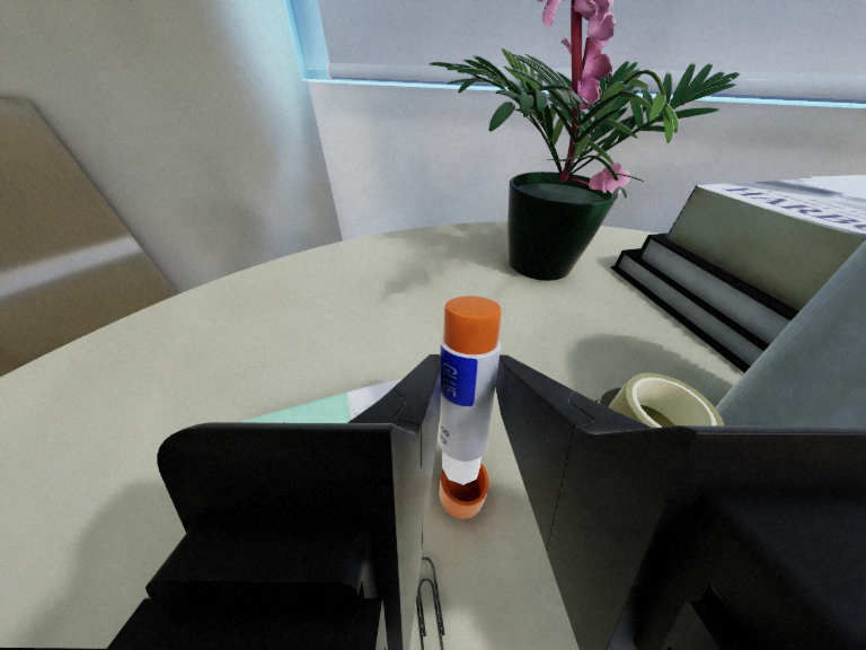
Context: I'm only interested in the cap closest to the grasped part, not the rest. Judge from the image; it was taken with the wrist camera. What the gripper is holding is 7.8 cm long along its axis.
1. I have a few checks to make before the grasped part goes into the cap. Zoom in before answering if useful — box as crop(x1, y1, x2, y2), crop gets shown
crop(360, 340, 560, 540)
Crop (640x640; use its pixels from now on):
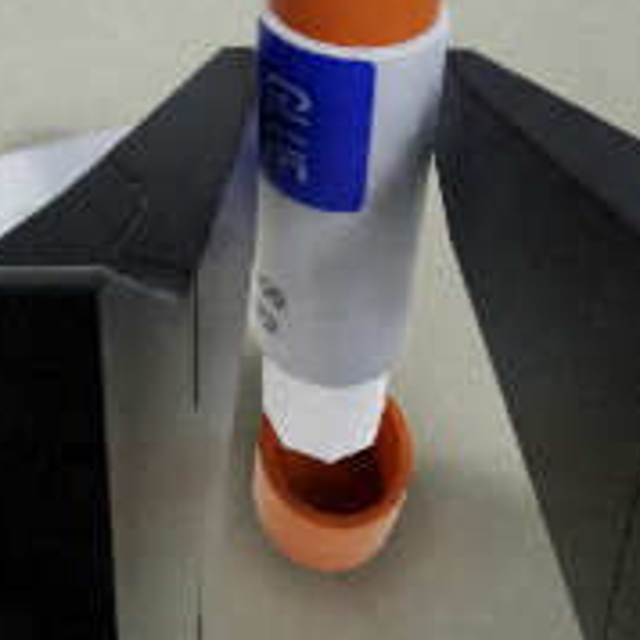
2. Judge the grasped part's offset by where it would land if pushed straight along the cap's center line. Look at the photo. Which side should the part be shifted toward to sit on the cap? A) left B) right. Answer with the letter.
B
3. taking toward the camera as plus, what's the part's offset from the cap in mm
-3.1 mm
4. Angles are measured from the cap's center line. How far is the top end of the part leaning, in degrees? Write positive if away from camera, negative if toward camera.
+14°
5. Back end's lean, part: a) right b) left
b
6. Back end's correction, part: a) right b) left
a
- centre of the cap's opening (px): (335, 443)
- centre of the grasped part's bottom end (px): (323, 405)
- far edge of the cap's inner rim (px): (348, 379)
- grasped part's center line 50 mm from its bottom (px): (344, 114)
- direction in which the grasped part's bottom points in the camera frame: [0.00, 0.89, 0.46]
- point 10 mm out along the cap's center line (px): (342, 413)
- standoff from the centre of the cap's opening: 3.4 mm
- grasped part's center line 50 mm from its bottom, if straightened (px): (364, 200)
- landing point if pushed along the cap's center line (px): (321, 415)
